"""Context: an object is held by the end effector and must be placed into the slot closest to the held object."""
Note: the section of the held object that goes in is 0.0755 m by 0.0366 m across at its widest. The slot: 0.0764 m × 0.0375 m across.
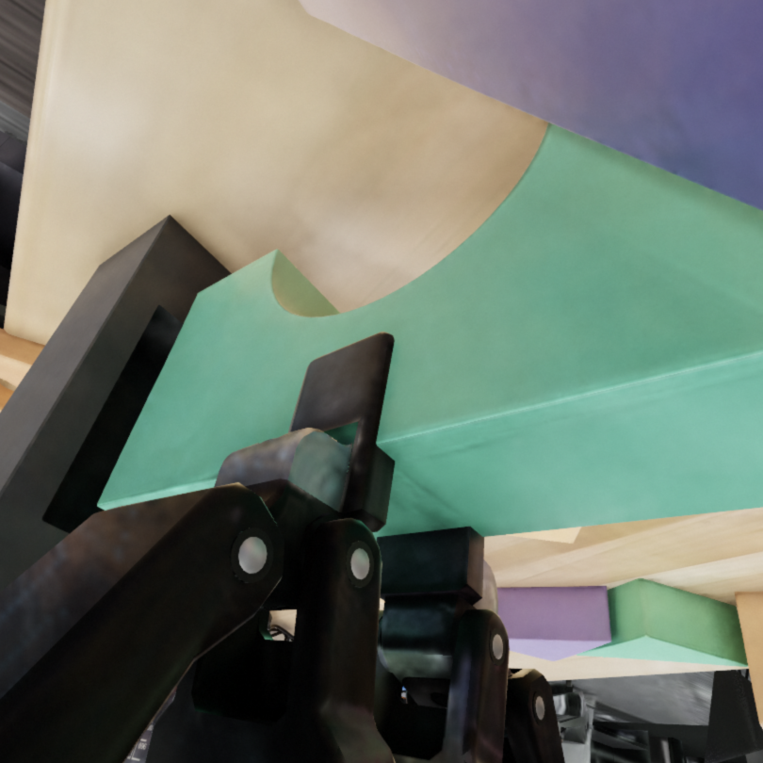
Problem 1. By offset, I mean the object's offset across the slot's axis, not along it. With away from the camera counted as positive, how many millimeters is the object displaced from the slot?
7 mm

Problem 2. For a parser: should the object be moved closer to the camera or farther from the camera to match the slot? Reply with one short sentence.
It should be moved closer to the camera.

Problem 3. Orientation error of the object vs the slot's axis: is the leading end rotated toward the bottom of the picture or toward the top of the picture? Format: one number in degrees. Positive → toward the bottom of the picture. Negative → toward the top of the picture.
0

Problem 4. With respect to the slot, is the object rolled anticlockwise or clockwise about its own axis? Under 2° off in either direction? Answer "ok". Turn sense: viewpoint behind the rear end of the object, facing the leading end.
ok

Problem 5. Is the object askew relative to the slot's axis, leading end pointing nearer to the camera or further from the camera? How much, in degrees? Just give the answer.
0°

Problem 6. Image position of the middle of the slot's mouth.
(159, 431)

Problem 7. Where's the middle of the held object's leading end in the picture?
(201, 418)

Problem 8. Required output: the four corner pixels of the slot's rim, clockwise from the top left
(158, 304), (240, 371), (160, 577), (40, 519)

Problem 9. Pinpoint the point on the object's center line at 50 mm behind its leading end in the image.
(326, 376)

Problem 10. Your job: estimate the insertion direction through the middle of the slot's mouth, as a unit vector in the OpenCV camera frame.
[-0.78, 0.25, 0.58]

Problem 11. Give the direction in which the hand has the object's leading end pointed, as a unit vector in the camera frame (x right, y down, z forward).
[-0.78, 0.24, 0.58]

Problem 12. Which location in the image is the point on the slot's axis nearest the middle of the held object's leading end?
(183, 422)

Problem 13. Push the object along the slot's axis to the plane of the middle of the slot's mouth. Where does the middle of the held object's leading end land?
(177, 427)
